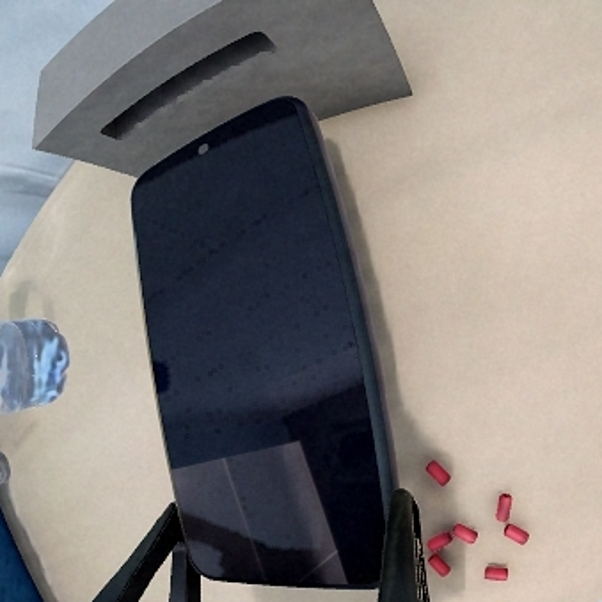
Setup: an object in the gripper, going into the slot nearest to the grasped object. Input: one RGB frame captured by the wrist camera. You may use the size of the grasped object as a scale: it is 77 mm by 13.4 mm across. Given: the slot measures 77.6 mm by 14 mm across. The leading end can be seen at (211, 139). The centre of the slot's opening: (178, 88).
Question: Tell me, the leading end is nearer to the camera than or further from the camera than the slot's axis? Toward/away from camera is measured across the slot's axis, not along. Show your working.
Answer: Leading end at (211, 139), slot at (178, 88)
Gap along the axis ≈ 22.3 mm
Pushed straight in, it lands at (205, 99)
Its miss has a component of 14.8 px further from the camera
Scale that way ≈ 1.56 px/mm
Offset = 14.8 / 1.56 = 9.5 mm
=> further
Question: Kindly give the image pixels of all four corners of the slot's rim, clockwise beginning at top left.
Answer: (96, 132), (259, 28), (280, 50), (122, 141)
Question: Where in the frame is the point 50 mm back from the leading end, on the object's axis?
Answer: (231, 250)
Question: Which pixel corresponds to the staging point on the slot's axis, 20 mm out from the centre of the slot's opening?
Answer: (182, 125)
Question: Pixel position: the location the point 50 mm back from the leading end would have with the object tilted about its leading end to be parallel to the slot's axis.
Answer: (229, 255)
